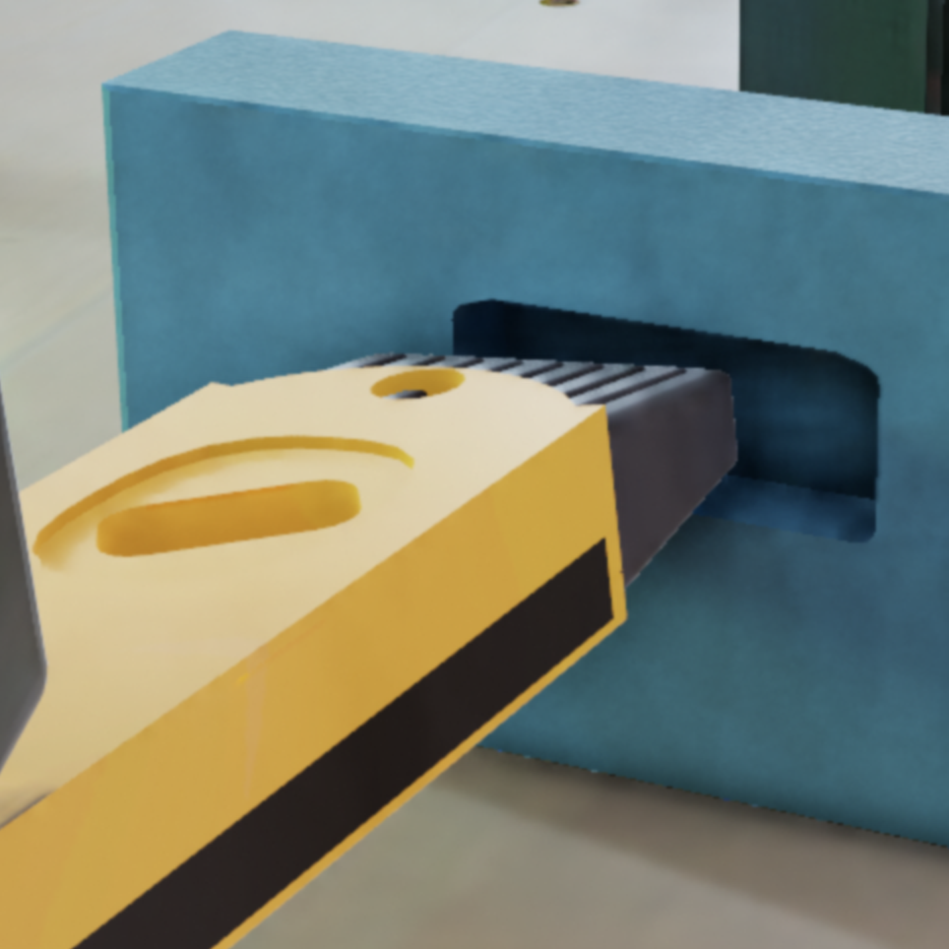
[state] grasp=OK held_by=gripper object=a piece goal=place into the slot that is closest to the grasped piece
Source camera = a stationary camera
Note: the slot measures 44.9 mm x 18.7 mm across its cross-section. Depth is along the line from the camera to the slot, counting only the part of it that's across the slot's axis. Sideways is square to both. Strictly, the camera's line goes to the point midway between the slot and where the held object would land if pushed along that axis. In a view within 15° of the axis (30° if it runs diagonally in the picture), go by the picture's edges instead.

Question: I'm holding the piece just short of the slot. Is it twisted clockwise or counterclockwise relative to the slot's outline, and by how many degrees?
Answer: Counterclockwise, 6 degrees.
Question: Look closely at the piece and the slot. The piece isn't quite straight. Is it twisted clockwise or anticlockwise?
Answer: anticlockwise
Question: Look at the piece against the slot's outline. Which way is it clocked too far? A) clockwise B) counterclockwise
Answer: B
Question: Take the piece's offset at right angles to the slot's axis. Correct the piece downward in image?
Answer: Yes
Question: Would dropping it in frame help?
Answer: Yes
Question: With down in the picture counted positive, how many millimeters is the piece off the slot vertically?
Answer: -6.8 mm
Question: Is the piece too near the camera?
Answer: No
